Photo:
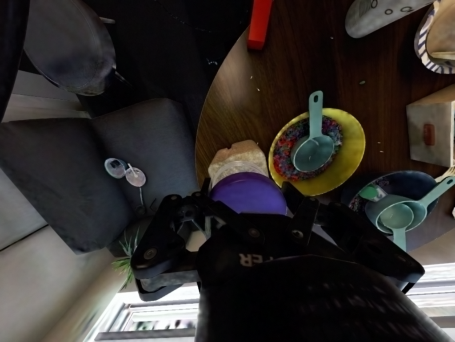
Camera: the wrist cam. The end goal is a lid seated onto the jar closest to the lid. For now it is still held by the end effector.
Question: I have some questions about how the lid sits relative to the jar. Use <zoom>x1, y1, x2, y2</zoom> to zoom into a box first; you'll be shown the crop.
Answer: <zoom>160, 120, 310, 270</zoom>
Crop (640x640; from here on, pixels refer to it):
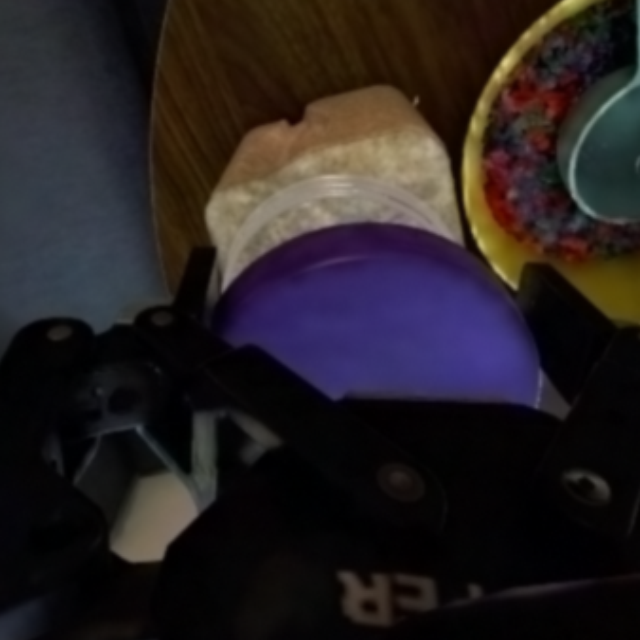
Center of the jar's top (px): (343, 310)
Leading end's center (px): (360, 368)
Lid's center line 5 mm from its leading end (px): (363, 380)
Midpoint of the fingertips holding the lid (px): (361, 263)
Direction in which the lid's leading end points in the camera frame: [-0.01, -0.44, 0.90]
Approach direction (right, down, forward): [0.06, -0.36, 0.93]
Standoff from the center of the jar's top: 35.8 mm
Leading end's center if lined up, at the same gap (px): (348, 372)
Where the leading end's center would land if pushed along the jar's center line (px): (354, 306)
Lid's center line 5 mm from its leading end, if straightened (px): (361, 378)
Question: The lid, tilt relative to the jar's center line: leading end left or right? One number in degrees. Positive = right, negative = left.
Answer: -3.5
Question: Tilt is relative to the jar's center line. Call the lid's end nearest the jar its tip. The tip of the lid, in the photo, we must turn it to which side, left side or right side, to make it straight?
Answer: right
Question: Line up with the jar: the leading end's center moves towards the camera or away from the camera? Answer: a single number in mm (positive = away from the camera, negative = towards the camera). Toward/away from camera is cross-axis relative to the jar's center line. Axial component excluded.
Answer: 1.3
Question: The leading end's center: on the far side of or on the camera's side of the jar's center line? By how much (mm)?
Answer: 1.3 mm to the camera's side
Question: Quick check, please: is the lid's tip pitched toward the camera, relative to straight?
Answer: Yes
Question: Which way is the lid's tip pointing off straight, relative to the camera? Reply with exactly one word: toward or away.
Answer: toward
